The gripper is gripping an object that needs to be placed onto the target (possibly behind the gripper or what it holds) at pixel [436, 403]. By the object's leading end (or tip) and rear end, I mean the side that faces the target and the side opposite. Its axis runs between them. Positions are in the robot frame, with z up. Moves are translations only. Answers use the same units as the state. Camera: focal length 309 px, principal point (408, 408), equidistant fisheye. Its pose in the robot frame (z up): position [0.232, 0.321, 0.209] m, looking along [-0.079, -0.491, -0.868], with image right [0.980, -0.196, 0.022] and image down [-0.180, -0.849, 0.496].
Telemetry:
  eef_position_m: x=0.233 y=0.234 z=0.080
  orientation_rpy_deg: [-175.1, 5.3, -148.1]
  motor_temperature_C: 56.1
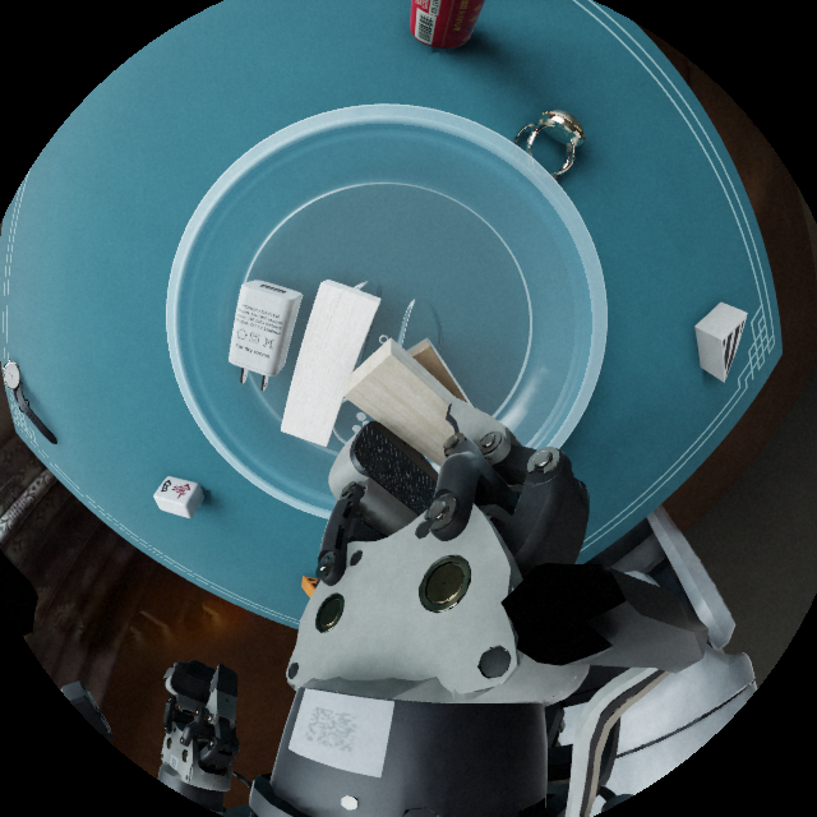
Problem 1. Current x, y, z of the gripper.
x=0.233 y=0.234 z=0.080
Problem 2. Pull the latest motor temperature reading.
56.1 C
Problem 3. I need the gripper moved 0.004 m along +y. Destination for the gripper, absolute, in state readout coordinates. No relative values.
x=0.233 y=0.238 z=0.080
